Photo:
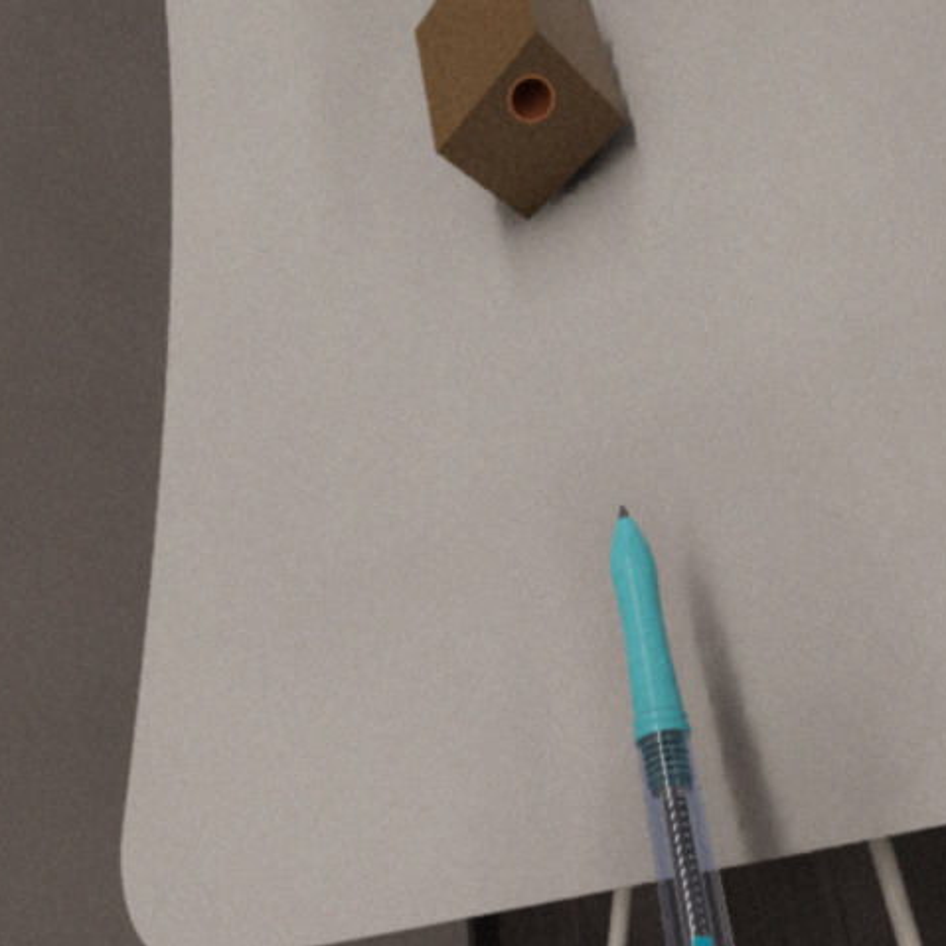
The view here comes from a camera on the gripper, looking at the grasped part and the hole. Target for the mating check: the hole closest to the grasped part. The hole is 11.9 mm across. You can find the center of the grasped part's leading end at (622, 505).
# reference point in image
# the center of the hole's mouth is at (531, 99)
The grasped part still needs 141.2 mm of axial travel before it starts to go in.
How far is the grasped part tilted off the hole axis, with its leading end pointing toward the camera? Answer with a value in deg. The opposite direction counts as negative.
-11
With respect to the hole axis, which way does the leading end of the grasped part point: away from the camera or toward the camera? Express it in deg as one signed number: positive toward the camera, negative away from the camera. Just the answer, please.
-11
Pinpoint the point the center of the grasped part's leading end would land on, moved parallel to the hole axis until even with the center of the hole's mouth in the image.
(518, 68)
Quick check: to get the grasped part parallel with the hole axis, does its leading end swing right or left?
Left
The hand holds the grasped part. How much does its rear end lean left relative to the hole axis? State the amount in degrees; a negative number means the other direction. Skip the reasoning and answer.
3
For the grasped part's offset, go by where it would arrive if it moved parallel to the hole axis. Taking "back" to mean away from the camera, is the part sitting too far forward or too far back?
too far forward
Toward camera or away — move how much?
9.1 mm away from the camera.
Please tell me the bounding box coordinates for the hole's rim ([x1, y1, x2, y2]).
[511, 77, 551, 119]
